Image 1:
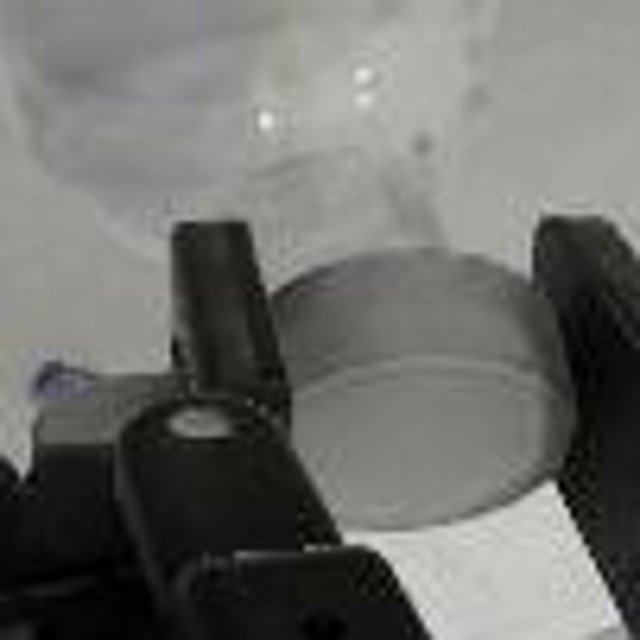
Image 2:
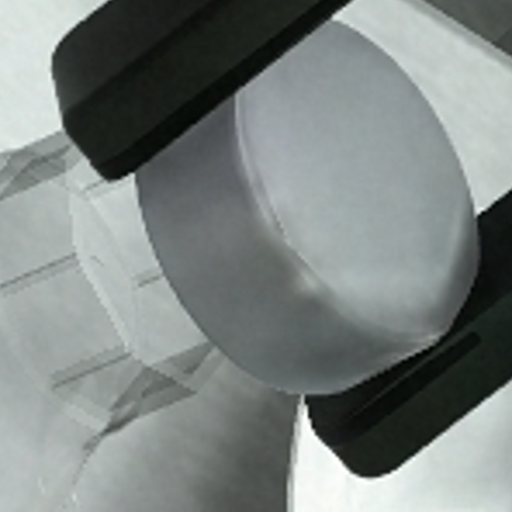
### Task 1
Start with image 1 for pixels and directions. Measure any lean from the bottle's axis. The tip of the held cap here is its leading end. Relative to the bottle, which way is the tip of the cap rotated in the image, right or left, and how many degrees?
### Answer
Right, 8 degrees
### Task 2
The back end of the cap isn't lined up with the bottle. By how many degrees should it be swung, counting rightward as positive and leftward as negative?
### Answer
+8°
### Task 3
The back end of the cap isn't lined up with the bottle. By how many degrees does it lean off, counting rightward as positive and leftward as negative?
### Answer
-8°
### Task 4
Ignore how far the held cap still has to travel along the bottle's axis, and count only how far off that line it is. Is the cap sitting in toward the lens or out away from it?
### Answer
in
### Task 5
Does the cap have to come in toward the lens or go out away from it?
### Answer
out
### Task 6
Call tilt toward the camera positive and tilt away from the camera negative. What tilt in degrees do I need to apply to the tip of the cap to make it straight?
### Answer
-4°
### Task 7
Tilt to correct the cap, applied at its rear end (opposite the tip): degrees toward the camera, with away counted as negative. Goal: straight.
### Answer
4°
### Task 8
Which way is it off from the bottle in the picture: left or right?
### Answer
Right
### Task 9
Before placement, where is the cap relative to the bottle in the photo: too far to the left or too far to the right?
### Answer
It's too far to the right.
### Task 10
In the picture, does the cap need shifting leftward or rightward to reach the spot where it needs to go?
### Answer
It needs shifting leftward.
